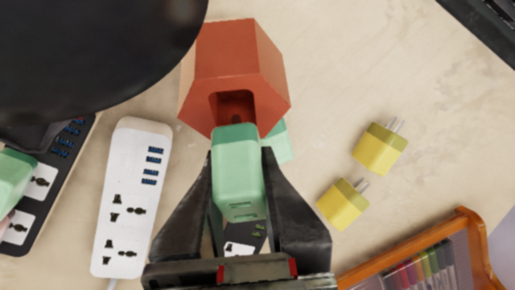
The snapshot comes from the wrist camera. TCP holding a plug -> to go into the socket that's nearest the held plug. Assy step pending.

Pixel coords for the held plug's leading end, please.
(237, 120)

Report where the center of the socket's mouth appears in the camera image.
(234, 113)

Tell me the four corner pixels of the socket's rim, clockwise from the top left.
(206, 92), (253, 88), (257, 130), (218, 133)

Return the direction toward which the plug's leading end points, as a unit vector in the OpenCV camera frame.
[-0.08, -0.84, 0.53]

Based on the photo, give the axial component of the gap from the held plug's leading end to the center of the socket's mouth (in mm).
3.9

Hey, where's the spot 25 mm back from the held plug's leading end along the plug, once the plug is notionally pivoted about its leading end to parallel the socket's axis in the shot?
(239, 153)

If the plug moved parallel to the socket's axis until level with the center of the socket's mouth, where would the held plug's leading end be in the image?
(237, 116)

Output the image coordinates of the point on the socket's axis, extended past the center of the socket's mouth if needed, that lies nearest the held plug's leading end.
(234, 117)

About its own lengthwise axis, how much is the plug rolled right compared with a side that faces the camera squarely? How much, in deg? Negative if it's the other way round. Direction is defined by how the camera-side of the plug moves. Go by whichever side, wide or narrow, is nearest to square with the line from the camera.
-9

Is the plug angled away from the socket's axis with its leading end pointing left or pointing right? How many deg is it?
0°

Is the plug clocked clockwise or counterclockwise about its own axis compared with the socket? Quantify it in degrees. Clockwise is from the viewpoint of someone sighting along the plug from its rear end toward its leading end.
5° counterclockwise

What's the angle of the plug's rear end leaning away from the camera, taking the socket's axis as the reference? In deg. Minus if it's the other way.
1

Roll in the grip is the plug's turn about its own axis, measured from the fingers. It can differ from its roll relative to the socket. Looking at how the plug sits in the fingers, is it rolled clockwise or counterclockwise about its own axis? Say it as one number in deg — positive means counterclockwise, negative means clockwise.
5

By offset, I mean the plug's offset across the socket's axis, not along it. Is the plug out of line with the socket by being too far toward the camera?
No

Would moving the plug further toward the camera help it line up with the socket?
Yes
